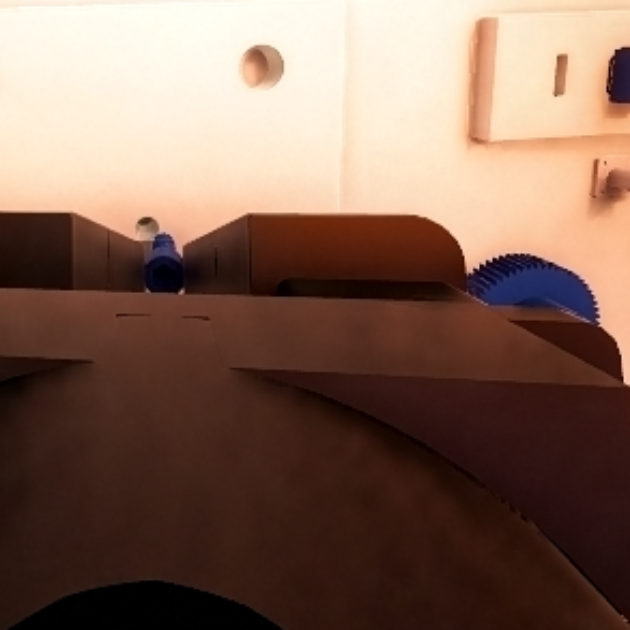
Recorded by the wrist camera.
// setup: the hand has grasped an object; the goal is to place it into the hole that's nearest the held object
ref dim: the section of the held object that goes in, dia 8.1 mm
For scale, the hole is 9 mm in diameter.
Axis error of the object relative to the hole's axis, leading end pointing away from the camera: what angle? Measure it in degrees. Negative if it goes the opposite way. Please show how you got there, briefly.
If it were straight, the object would be seen about 27° from end-on
It's seen about 19° from end-on
Its rear end leans 27 - 19 = 8° nearer to the camera, so its leading end points further from the camera
Answer: 8

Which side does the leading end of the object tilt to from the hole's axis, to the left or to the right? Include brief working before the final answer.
Leading end at (163,243)
20 mm back along its center line: (164,265)
If it were straight, that would be at (173,272)
The difference has a component of 7.2 px to the left
At about 3.16 px/mm, that's 7.2 / 3.16 = 2.3 mm
Its rear end leans asin(2.3 / 20) = 7° that way, so its leading end points to the right
Answer: right

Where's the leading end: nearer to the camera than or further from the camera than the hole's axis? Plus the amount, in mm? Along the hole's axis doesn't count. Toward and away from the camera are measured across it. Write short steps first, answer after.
Leading end at (163,243), hole at (147,228)
Gap along the axis ≈ 3.7 mm
Pushed straight in, it lands at (162,239)
Its miss has a component of 14.8 px further from the camera
Scale that way ≈ 2.52 px/mm
Offset = 14.8 / 2.52 = 5.9 mm
Answer: 5.9 mm further

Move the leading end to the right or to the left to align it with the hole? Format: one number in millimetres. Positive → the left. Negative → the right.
4.4
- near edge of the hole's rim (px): (143,217)
